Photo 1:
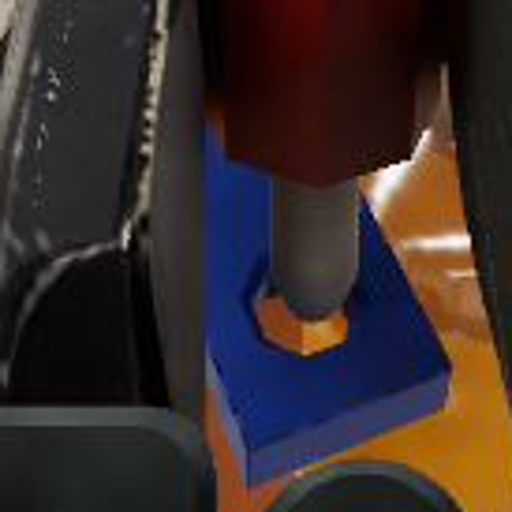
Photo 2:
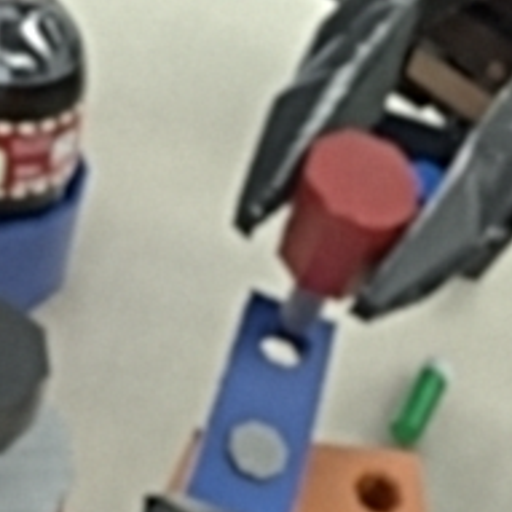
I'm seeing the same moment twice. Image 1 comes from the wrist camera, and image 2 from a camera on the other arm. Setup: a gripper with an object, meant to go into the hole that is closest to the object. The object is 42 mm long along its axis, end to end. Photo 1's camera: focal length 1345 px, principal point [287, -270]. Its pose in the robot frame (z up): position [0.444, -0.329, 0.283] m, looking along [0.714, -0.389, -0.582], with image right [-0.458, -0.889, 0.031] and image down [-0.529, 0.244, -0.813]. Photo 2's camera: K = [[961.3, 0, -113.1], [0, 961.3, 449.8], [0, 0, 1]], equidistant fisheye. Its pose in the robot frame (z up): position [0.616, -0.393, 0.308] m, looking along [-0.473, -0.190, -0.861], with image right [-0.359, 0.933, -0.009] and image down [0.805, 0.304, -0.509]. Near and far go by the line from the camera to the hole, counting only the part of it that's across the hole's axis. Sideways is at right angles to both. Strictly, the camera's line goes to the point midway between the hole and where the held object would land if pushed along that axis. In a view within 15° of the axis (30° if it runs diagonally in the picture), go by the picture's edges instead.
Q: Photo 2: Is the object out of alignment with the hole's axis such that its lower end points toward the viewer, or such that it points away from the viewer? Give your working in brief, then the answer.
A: Lower end at [294, 324]
30 mm back along its center line: [342, 225]
If it were straight, that would be at [353, 207]
The difference has a component of 19.1 px toward the viewer
At about 3.95 px/mm, that's 19.1 / 3.95 = 4.8 mm
Its rear end leans asin(4.8 / 30) = 9° that way, so its lower end points away from the viewer
So: away
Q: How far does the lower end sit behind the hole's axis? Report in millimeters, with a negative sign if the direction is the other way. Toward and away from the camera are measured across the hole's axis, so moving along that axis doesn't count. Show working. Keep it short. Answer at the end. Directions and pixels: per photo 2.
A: Photo 2: lower end at [294, 324], hole at [285, 341]
Photo 1: lower end at [312, 304], hole at [304, 298]
Let g be the gap along the axis, d the offset away from photo 2's camera, and s the offset to the right in photo 2
s ≈ 0.0 mm
In photo 2 it looks 3.5 mm out along the axis: 0.68 g + 0.73 d = 3.5
In photo 1 it looks -0.4 mm out along the axis: 0.52 g - 0.81 d - 0.25 s = -0.4
Solving: g = 2.7 mm, d = 2.2 mm
So: 2.2
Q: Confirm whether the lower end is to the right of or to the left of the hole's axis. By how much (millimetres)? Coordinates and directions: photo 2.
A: 0.0 mm
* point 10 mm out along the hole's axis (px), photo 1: [309, 227]
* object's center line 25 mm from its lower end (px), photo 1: [317, 63]
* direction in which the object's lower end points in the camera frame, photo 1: [-0.01, 0.90, 0.44]
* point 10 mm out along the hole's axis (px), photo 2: [303, 306]
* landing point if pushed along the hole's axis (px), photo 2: [290, 333]
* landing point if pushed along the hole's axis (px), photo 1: [310, 322]
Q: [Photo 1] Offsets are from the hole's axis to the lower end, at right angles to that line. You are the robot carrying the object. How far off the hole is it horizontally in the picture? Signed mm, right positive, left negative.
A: +0.6 mm
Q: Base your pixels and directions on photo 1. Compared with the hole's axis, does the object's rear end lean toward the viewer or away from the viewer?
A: away
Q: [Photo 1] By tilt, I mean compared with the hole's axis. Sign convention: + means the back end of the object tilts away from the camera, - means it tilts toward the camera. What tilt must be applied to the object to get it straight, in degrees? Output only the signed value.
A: -9
